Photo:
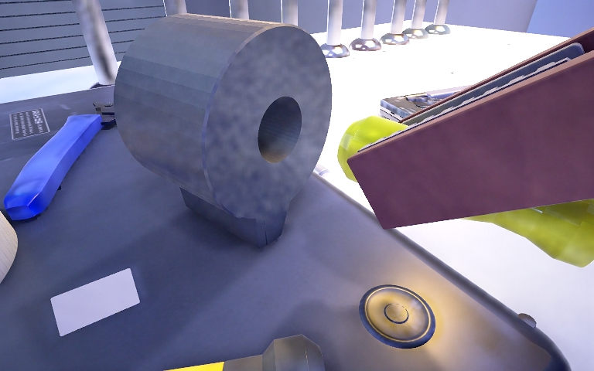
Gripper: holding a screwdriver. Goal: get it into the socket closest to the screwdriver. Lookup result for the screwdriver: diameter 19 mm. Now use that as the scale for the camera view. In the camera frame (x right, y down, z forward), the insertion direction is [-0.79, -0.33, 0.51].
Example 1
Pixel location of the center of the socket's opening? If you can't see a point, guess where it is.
[281, 130]
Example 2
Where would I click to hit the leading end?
[349, 143]
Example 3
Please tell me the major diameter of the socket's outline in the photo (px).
69 px
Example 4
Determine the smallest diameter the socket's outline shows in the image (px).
41 px
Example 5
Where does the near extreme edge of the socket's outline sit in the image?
[259, 124]
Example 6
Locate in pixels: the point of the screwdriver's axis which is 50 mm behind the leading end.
[554, 220]
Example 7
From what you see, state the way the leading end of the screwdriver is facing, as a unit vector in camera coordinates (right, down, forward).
[-0.78, -0.39, 0.48]
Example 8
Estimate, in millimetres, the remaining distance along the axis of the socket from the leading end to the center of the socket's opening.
21 mm
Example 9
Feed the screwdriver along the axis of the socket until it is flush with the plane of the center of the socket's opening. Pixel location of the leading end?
[290, 125]
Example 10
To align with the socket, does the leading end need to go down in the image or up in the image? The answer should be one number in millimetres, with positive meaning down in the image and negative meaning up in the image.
+2
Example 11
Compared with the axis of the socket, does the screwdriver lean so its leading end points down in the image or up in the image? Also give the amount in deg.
up, 3.5°
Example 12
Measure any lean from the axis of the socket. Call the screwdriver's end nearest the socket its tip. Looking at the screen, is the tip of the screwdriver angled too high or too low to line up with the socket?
Too high
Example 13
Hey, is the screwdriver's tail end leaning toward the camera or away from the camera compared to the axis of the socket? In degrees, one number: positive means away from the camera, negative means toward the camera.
+1.1
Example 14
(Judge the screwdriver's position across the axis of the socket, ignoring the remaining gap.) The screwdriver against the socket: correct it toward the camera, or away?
toward the camera
